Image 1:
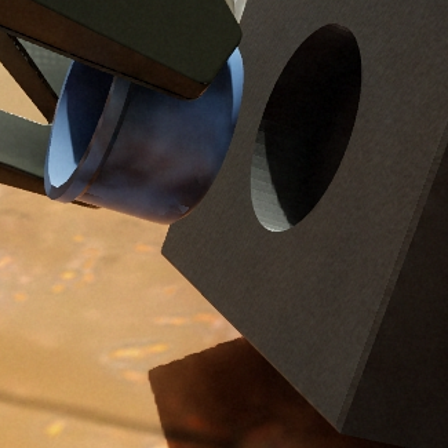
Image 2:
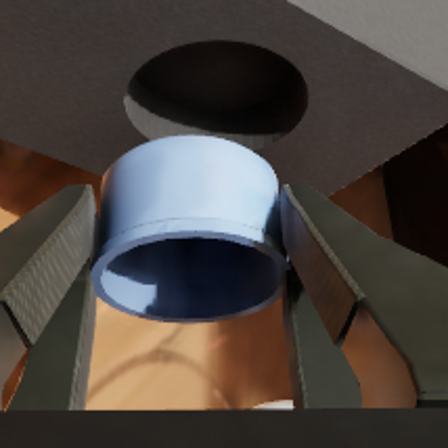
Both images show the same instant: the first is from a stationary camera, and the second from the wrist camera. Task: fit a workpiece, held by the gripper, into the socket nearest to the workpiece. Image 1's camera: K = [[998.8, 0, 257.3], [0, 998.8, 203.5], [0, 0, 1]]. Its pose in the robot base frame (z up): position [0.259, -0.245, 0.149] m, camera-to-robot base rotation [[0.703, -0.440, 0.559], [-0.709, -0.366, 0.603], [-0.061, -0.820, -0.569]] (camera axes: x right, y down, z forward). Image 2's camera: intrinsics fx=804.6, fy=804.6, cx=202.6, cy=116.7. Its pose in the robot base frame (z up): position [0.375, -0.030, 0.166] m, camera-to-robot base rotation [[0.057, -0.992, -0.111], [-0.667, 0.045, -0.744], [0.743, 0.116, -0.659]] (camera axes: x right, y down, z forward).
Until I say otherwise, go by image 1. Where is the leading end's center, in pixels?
[201, 131]

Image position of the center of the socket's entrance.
[301, 126]

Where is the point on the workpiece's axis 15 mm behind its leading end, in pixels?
[114, 101]

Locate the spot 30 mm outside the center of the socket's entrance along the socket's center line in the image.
[131, 67]

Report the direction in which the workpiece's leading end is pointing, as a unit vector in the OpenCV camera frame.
[0.87, 0.28, 0.40]

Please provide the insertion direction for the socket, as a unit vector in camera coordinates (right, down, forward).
[0.88, 0.27, 0.40]

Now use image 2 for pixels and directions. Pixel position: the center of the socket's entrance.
[216, 103]

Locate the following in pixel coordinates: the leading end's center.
[189, 181]

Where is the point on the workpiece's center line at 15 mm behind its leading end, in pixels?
[190, 254]

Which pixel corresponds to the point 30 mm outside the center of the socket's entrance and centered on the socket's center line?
[220, 243]

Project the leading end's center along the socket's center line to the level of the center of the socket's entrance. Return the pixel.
[189, 115]

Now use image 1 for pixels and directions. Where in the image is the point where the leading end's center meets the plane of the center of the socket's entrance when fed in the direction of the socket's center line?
[284, 158]

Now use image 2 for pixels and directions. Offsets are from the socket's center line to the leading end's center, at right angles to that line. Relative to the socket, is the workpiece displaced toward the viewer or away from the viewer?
Away from the viewer

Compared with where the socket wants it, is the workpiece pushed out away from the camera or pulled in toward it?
Pushed out

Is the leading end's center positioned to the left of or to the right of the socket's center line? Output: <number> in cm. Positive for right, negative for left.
-0.53

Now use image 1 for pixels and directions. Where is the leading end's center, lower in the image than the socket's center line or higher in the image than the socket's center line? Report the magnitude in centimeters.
Lower, 0.59 cm

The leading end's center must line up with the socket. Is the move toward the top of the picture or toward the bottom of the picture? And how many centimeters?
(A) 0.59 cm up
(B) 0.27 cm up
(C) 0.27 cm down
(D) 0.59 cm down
A
